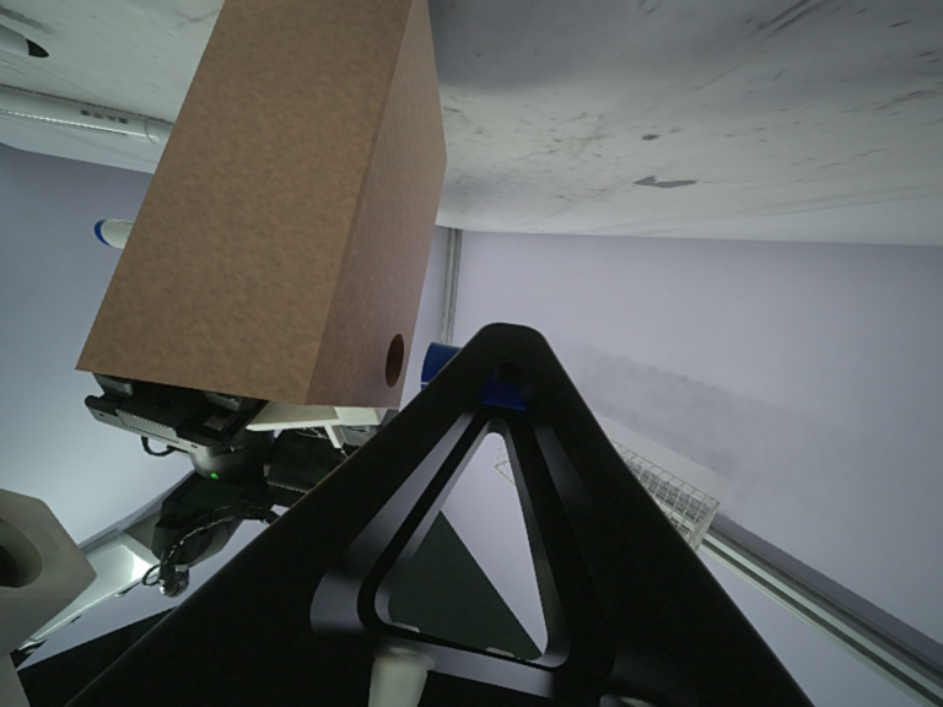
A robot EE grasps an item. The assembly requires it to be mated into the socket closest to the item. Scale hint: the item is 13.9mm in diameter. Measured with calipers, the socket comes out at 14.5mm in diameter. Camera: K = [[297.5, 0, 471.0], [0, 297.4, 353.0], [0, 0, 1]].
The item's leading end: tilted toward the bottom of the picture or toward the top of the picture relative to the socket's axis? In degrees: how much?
2.7° up
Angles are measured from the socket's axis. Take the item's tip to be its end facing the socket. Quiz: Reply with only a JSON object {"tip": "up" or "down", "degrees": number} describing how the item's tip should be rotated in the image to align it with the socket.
{"tip": "down", "degrees": 2.7}
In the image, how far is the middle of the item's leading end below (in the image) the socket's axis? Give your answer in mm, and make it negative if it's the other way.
0.3
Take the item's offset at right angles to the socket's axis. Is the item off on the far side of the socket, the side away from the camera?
Yes
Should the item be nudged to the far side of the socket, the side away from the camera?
No
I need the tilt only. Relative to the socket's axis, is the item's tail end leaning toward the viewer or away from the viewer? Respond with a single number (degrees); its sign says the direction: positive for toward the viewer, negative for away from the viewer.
0.1
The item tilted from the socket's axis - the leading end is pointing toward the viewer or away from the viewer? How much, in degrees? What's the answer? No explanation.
0.1° away
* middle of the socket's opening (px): (395, 360)
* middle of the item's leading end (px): (427, 366)
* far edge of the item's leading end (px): (432, 367)
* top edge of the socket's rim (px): (399, 333)
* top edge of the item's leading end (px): (433, 341)
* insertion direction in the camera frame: [-0.99, -0.14, 0.05]
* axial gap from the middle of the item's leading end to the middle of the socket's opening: 8.5 mm
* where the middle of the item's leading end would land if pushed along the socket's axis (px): (397, 362)
